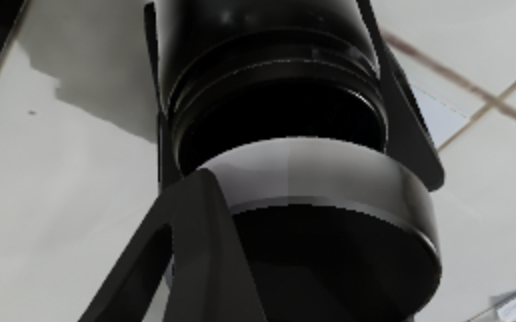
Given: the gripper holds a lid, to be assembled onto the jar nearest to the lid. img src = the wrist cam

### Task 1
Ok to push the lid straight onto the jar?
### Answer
No. Swing the lid's tail end 10° to the right and 5° away from the viewer, pivoting on its leading end. Move the lid 2.5 mm away from the viewer. Then push it straight on.
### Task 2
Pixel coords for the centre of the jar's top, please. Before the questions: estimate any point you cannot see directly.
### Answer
(285, 157)
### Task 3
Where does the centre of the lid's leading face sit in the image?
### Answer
(304, 229)
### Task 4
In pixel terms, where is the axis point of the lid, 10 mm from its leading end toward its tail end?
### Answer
(303, 262)
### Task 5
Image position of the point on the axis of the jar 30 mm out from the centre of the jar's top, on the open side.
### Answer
(303, 248)
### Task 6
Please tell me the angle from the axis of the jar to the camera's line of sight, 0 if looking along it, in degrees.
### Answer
50
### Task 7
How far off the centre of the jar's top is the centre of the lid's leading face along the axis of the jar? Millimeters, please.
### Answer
26.1 mm
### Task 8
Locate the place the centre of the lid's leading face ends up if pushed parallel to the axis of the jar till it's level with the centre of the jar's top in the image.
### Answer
(287, 150)
